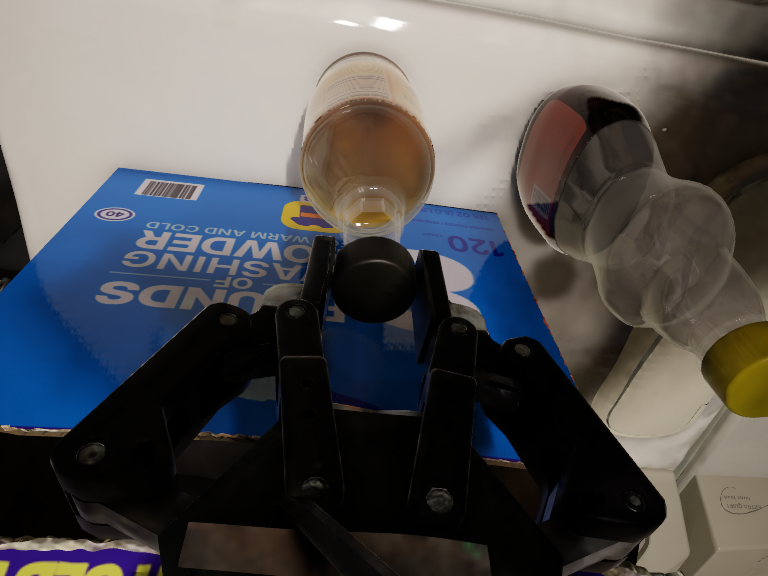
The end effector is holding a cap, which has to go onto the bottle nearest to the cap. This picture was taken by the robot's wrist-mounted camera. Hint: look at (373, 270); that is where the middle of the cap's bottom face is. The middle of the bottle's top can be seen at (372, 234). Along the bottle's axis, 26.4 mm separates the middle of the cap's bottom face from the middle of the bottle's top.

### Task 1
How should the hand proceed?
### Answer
Swing the cap's tail end 3 deg toward the viewer, pivoting on its leading end. Then push it straight on.
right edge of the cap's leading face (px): (415, 269)
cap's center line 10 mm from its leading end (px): (374, 287)
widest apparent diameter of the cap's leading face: 83 px
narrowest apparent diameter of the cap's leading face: 67 px
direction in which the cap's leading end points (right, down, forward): [-0.03, -0.61, 0.79]
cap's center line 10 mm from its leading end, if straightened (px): (374, 286)
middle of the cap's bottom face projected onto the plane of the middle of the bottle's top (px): (371, 235)
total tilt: 3 deg
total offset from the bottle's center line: 0.2 mm
